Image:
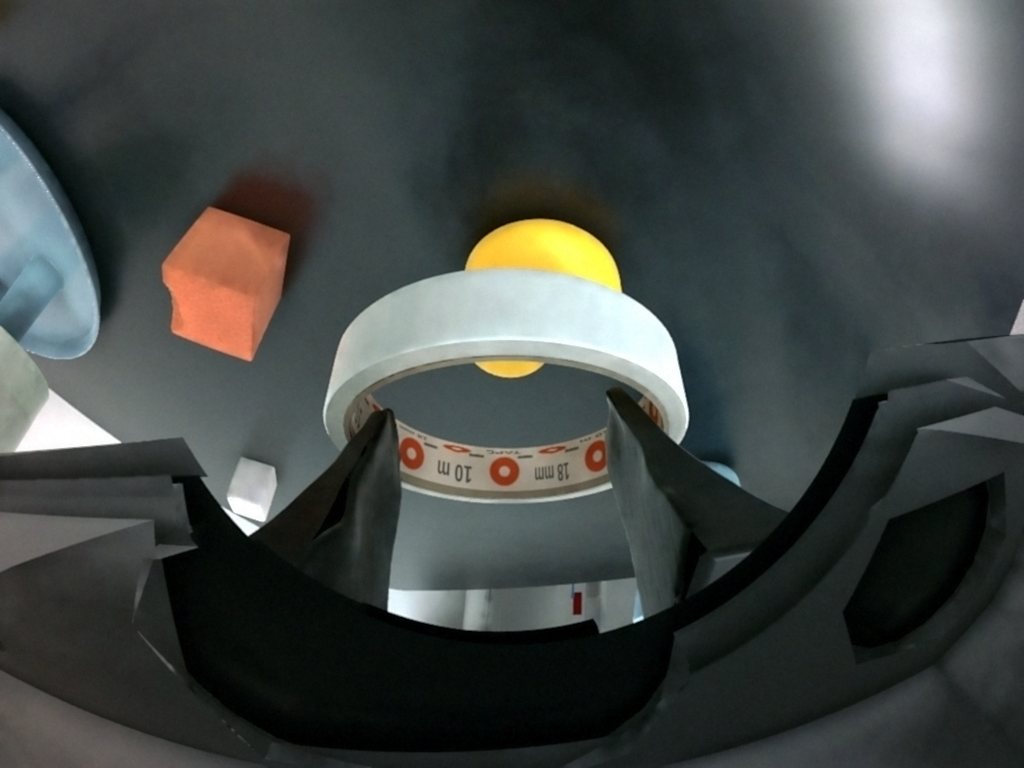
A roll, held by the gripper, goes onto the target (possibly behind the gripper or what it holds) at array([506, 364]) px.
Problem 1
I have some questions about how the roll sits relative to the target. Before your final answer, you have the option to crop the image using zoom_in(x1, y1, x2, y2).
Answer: zoom_in(300, 150, 790, 640)
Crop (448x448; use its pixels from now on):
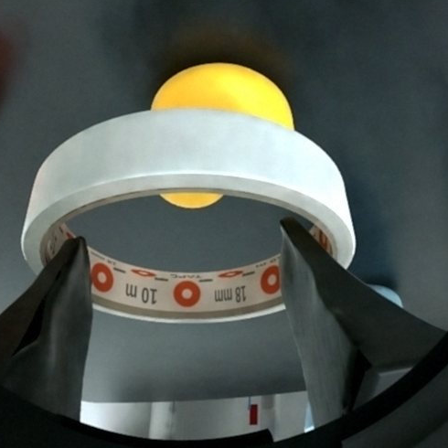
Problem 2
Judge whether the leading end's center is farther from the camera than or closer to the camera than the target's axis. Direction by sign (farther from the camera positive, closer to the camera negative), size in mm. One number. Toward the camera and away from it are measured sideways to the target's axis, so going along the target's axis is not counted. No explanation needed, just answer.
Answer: -0.1
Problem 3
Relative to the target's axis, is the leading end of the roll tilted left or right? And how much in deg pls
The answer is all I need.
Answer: left, 4°
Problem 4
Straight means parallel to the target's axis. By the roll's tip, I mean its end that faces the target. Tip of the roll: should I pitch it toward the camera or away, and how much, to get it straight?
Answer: Away, 5°
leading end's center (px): (189, 216)
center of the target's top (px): (188, 196)
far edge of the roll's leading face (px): (182, 279)
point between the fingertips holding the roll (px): (185, 251)
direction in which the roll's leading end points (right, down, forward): [0.00, -0.85, 0.53]
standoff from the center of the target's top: 7.7 mm
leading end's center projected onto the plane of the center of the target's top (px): (190, 196)
